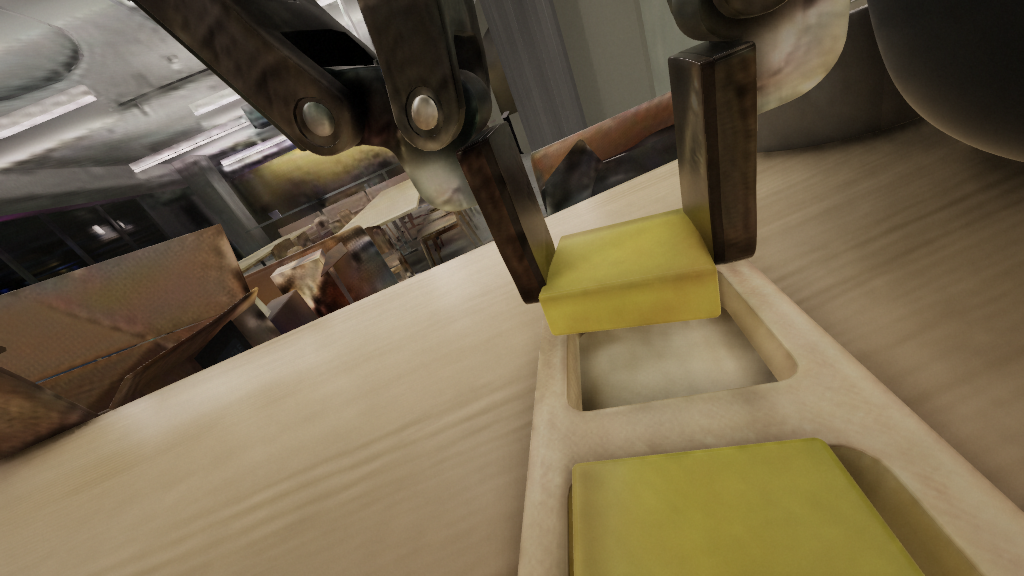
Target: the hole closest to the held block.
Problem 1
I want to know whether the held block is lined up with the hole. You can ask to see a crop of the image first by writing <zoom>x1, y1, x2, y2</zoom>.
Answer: <zoom>450, 36, 990, 576</zoom>
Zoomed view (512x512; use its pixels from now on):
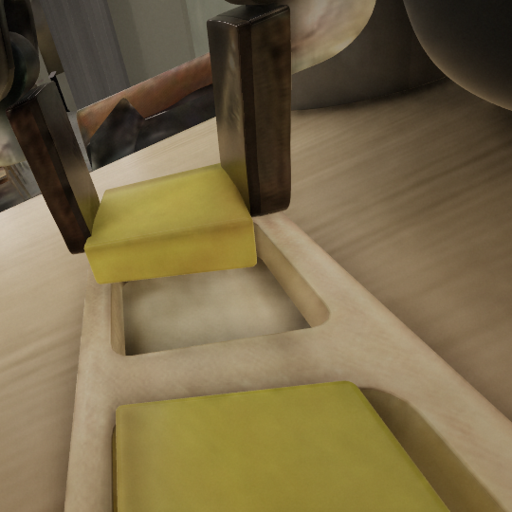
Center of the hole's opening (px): (191, 277)
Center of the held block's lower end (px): (168, 239)
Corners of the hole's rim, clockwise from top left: (110, 253), (251, 217), (342, 322), (111, 358)
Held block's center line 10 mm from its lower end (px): (160, 203)
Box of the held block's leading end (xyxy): [96, 198, 258, 286]
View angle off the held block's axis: 59°
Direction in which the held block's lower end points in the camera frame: [0.34, 0.84, 0.43]
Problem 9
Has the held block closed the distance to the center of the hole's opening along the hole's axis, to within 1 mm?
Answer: No
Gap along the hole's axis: 7.0 mm
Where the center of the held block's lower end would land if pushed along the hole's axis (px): (174, 261)
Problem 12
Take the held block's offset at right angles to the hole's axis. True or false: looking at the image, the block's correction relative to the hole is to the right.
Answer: True
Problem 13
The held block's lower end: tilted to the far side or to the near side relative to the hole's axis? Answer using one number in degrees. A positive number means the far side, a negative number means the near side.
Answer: -1
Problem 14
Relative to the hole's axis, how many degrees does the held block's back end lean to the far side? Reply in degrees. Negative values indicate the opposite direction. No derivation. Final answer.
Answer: 1
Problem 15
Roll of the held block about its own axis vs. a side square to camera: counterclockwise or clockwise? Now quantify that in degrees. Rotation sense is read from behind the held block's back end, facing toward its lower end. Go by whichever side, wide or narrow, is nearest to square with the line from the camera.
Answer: 6° clockwise
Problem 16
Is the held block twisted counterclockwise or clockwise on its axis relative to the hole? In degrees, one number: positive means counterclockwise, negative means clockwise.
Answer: -8
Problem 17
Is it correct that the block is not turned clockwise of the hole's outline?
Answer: No
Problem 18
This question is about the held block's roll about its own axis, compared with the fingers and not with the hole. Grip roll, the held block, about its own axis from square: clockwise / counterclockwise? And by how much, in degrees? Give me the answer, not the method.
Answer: 6° clockwise
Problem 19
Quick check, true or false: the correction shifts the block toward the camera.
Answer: True
